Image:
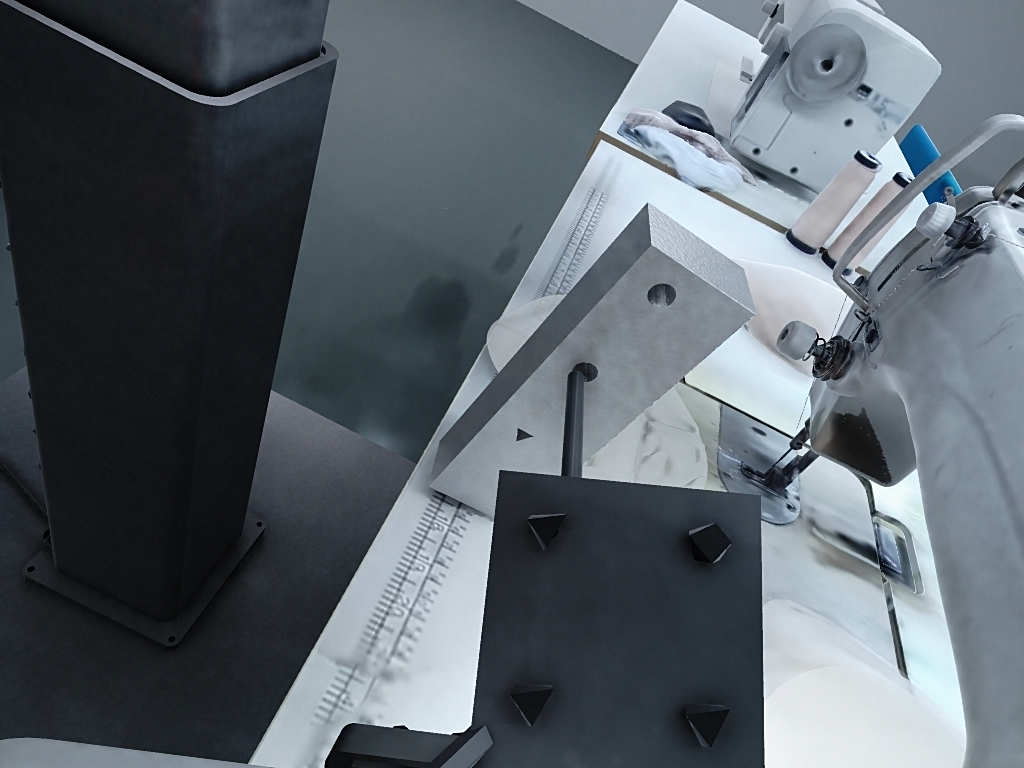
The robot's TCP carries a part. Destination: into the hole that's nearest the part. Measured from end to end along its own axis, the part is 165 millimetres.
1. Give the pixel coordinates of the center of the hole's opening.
(584, 372)
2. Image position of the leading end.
(575, 377)
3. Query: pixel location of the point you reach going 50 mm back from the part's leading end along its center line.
(573, 447)
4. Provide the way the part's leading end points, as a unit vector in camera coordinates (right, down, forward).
[0.10, -0.50, 0.86]
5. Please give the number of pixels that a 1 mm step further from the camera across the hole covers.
1.8
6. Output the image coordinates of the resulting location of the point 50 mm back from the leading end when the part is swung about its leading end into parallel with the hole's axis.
(570, 468)
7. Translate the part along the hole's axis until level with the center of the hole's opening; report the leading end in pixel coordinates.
(576, 372)
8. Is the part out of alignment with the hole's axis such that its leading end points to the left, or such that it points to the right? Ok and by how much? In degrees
Left, 0.7°
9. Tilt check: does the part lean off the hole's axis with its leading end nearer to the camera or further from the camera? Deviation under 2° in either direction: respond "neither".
Further
